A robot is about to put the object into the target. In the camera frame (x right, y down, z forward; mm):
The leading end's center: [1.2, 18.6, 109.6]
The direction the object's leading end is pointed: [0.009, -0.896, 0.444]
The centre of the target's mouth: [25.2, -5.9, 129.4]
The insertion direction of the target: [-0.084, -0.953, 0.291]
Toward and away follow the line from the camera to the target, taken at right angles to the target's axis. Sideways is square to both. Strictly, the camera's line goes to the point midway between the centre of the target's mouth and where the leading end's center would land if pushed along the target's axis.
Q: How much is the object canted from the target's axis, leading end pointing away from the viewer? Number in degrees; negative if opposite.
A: 10
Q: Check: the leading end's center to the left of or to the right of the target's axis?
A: left
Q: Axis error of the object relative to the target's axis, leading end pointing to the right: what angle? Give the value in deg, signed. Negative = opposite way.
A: 4
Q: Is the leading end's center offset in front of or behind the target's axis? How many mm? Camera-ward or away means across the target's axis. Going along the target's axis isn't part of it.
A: 15 mm in front
